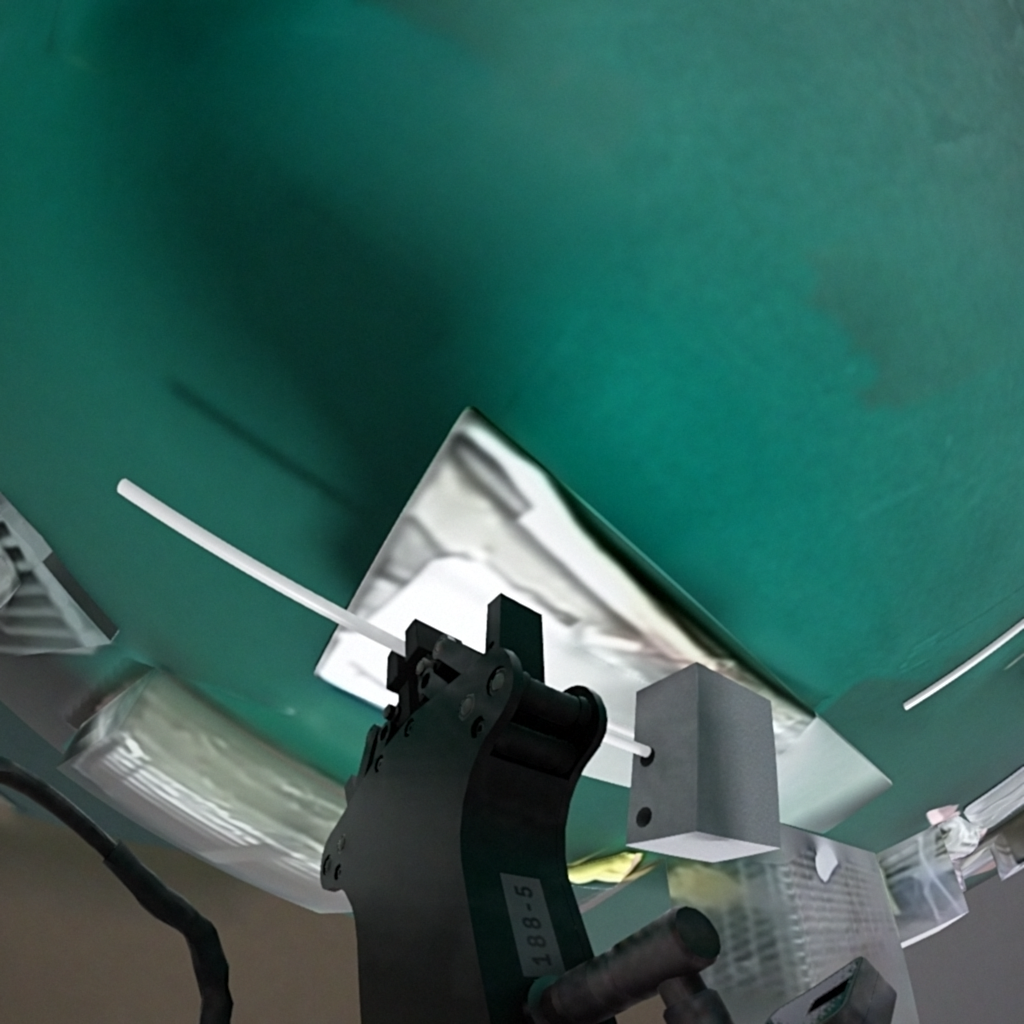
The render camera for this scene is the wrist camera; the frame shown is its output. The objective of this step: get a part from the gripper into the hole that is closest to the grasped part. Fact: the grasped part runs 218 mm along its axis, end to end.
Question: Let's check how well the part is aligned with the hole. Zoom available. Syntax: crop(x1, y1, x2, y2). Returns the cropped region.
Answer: crop(580, 700, 680, 800)
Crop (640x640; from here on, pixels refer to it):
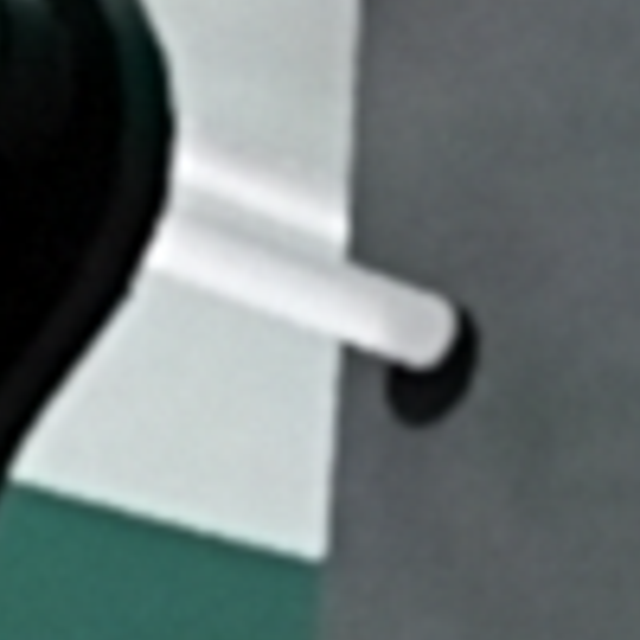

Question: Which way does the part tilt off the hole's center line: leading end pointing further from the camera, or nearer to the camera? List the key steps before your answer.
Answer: If it were straight, the part would be seen about 49° from end-on
It's seen about 44° from end-on
Its back end leans 49 - 44 = 5° nearer to the camera, so its leading end points further from the camera
=> Further

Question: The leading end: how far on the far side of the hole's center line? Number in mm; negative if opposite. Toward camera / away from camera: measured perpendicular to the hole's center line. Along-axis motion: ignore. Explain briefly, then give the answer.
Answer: Leading end at (431,333), hole at (432,366)
Gap along the axis ≈ 3.2 mm
Pushed straight in, it lands at (465,345)
Its miss has a component of 23.0 px nearer to the camera
Scale that way ≈ 9.6 px/mm
Offset = 23.0 / 9.6 = 2.4 mm
=> -2.4

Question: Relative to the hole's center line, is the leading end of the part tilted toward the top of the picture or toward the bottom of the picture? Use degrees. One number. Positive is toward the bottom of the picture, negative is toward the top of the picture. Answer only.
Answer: 0

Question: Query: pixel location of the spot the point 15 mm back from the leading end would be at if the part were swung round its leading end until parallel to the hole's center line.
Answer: (267,270)

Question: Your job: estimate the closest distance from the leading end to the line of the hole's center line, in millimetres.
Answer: 3.2 mm
